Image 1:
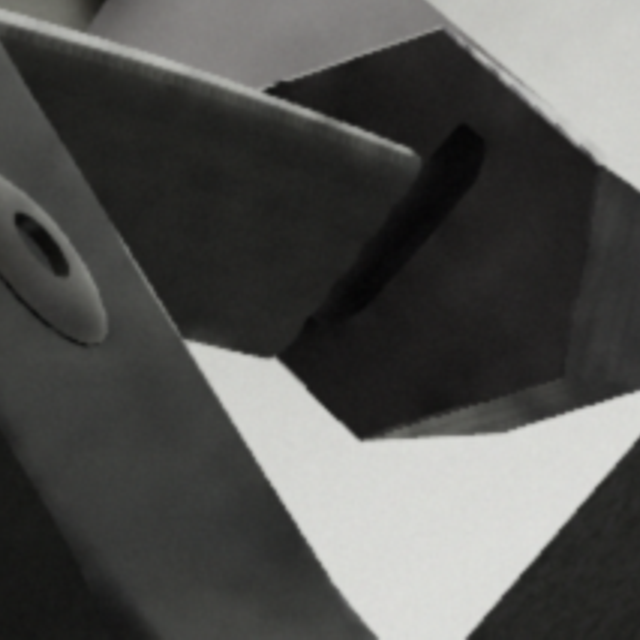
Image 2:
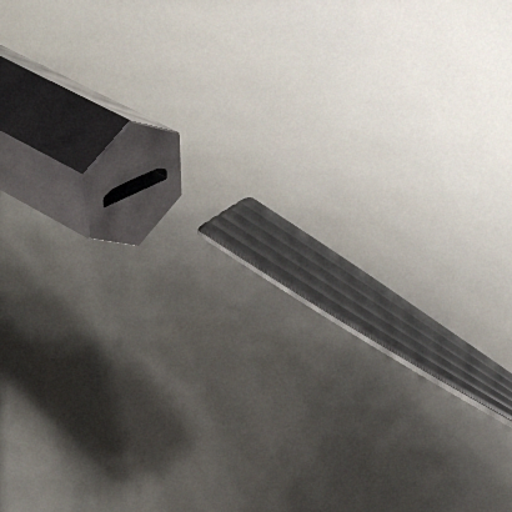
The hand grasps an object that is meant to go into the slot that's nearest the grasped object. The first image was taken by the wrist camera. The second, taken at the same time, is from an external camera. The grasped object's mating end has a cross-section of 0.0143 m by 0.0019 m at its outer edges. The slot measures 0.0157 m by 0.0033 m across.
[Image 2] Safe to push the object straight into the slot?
No. Swing the object's rear end 5° up in the image and 10° toward the camera, pivoting on its leading end. Roll it 3° clockwise, as seen from its rear end. Move the object 2.9 mm down in the image. Then guide it straight in.
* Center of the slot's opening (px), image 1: (400, 230)
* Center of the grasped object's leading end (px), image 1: (347, 258)
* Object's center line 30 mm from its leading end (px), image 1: (105, 181)
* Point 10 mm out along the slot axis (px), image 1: (370, 220)
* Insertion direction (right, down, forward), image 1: [0.30, 0.21, 0.93]
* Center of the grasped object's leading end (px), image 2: (221, 212)
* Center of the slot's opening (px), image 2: (135, 185)
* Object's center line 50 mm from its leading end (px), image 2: (440, 357)
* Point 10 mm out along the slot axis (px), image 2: (172, 205)
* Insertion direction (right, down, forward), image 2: [-0.77, -0.40, 0.49]
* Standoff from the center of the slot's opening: 21.3 mm
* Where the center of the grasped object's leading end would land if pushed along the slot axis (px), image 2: (140, 171)
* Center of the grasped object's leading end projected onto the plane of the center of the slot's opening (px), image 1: (414, 275)
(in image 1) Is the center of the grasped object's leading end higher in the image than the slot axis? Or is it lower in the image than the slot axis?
Lower
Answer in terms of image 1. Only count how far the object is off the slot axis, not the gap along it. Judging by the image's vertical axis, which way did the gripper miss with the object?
Down
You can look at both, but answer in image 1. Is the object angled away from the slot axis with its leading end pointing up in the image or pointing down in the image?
Down
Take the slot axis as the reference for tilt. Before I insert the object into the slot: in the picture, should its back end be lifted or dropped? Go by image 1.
Dropped
